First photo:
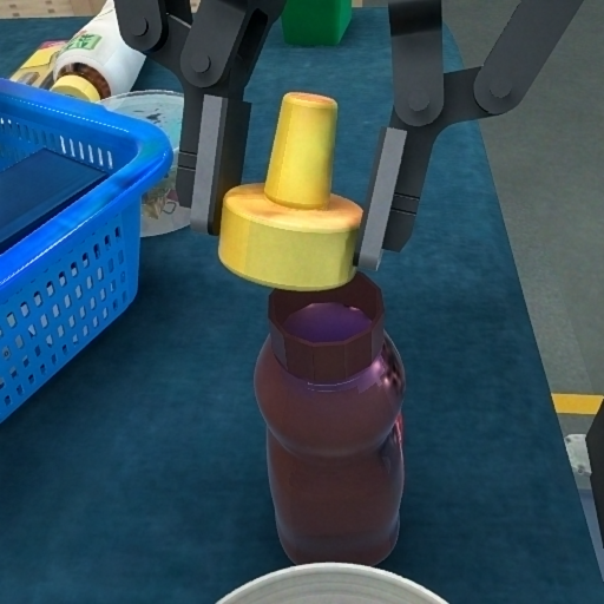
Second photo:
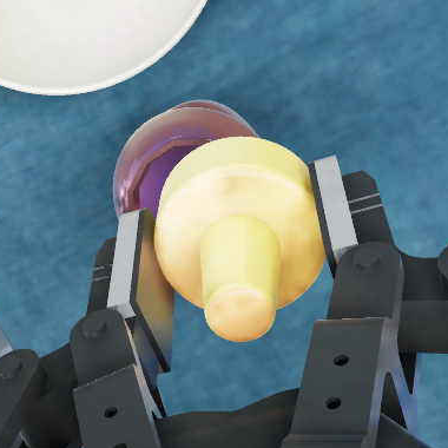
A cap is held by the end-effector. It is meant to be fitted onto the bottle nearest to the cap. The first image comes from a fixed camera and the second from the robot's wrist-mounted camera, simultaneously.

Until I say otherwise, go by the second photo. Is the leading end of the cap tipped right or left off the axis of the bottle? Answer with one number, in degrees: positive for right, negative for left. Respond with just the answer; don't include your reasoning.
0
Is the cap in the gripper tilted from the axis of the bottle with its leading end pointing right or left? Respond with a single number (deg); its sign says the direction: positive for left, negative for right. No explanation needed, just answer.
0
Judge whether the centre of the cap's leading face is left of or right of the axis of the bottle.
right
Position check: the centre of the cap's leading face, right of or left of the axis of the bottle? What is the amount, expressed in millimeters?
right, 12.8 mm
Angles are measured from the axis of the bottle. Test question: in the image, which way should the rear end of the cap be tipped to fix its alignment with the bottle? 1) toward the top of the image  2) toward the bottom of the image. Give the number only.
1
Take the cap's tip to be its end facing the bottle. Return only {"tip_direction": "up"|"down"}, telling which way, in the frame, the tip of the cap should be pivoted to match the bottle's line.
{"tip_direction": "down"}
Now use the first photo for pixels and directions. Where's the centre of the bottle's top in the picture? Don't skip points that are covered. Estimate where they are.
[325, 302]
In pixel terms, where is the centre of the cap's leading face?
[287, 264]
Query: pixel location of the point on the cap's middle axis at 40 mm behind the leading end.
[306, 127]
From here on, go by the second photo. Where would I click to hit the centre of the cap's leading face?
[240, 209]
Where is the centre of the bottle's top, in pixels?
[192, 205]
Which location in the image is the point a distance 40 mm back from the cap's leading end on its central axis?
[240, 295]
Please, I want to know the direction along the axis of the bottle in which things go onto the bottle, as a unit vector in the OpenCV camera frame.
[0.08, -0.11, 0.99]
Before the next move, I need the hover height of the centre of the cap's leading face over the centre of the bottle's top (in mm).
9.9 mm
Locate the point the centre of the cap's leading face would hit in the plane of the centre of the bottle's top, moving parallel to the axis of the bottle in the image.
[240, 206]
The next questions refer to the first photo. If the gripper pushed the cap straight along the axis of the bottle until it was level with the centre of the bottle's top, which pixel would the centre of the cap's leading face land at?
[289, 288]
